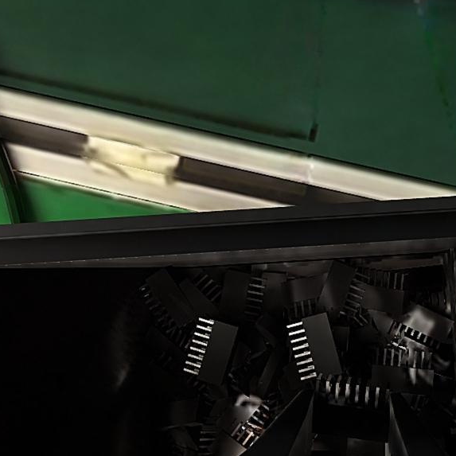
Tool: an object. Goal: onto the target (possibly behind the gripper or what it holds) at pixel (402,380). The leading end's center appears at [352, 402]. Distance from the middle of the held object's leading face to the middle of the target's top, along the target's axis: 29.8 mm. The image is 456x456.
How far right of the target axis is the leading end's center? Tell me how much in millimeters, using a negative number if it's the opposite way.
-13.9
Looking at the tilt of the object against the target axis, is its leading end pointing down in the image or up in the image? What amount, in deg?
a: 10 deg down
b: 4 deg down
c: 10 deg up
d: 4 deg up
c
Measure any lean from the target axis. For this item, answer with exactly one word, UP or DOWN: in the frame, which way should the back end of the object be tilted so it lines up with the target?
UP
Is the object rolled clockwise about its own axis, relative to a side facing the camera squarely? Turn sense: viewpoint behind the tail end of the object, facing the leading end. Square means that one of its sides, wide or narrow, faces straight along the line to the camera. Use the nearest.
No
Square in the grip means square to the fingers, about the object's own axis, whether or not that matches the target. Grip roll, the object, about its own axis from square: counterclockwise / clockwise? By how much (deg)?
Clockwise, 1 deg
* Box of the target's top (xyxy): [370, 364, 434, 396]
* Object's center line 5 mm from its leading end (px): [349, 412]
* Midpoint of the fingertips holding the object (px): [350, 409]
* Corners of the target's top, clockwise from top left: [372, 364], [434, 369], [432, 396], [370, 390]
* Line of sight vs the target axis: 16 deg
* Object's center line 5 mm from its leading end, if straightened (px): [351, 408]
